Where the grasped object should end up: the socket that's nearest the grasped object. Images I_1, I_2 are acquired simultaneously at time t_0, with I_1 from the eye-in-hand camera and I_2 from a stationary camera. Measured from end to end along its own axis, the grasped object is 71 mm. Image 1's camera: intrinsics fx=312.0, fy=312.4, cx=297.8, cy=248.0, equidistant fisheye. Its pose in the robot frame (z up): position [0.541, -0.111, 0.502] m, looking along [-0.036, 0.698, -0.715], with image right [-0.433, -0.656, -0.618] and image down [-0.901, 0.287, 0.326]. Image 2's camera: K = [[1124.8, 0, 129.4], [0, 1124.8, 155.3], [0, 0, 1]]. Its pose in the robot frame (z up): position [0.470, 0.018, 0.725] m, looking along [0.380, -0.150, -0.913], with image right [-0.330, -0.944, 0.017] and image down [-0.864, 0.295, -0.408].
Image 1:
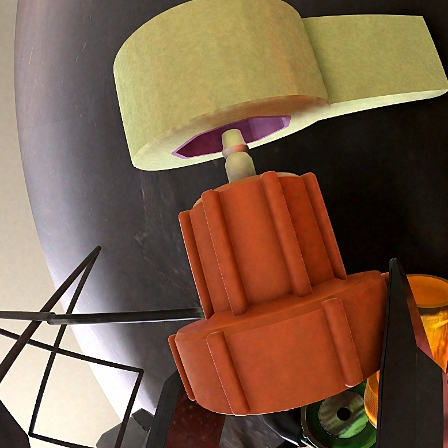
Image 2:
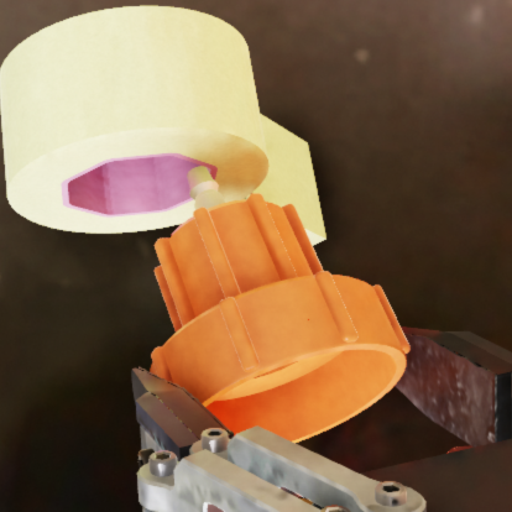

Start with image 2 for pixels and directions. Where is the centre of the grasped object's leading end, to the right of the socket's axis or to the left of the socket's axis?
right
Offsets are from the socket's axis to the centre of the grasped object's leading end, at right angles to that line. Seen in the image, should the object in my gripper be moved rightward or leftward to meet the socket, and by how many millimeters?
Leftward, 17 mm
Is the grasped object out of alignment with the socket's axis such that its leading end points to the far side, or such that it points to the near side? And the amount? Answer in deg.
9° to the far side
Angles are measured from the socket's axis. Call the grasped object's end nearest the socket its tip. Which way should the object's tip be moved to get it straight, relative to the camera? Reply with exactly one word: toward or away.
toward
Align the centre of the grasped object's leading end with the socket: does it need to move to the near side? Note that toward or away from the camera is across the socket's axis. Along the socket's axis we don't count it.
no
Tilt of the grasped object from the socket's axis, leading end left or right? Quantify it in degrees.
11° left
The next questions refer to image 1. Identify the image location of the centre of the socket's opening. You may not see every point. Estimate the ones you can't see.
[232, 137]
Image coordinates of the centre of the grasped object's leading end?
[231, 134]
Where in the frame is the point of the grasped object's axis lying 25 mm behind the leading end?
[251, 209]
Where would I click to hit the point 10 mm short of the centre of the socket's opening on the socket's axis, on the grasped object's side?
[239, 163]
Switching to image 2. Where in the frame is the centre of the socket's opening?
[138, 187]
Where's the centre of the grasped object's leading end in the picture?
[197, 172]
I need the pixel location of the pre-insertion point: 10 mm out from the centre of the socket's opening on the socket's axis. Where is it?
[142, 219]
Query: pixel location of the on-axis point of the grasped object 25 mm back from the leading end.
[227, 248]
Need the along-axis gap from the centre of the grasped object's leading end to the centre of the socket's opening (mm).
3
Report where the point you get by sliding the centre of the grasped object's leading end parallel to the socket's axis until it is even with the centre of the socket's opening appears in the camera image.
[195, 162]
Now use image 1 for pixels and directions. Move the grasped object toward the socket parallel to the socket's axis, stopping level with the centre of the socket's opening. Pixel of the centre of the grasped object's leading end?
[228, 125]
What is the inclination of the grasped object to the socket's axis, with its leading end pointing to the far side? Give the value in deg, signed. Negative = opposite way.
14
